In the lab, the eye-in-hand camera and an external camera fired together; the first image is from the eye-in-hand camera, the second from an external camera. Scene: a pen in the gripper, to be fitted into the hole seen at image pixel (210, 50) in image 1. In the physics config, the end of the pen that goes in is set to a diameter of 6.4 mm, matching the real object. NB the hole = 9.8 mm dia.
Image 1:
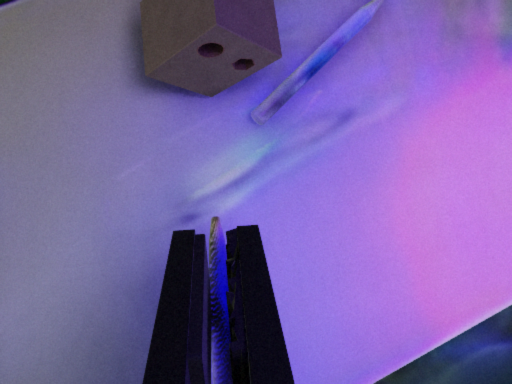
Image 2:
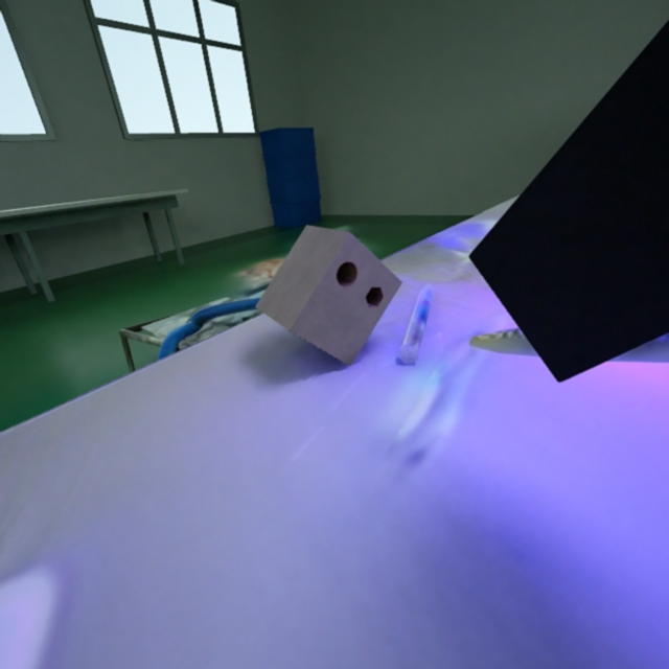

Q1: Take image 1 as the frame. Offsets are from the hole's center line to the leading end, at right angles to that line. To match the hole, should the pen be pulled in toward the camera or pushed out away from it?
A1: Pulled in
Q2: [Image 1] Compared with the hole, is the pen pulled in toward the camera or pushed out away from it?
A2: Pushed out
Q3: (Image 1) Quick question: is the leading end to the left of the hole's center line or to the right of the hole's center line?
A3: left
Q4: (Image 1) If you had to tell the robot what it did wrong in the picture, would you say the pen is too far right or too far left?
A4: I'd say it's too far left.
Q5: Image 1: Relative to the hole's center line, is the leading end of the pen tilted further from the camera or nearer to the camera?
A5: further
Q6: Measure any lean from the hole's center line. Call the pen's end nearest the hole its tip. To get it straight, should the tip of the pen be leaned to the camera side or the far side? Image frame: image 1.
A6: Lean it 21.6° to the camera side.
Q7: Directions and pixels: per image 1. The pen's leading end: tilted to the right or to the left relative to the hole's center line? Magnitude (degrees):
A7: right, 1.5°
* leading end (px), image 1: (215, 217)
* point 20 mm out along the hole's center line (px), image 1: (216, 97)
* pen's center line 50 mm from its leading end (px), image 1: (225, 360)
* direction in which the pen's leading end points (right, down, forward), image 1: [-0.11, -0.82, 0.56]
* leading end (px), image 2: (472, 342)
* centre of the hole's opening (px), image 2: (347, 274)
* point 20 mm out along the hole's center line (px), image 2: (378, 284)
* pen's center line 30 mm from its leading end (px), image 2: (598, 340)
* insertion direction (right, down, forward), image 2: [-0.53, -0.31, 0.79]
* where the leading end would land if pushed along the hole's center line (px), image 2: (337, 289)
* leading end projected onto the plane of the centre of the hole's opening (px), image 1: (198, 58)
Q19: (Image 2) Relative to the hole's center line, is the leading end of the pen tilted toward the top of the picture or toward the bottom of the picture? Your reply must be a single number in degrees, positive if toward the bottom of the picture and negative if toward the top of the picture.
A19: +18.0
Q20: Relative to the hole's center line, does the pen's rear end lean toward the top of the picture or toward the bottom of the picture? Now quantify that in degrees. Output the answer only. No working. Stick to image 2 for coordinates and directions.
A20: up, 18.0°
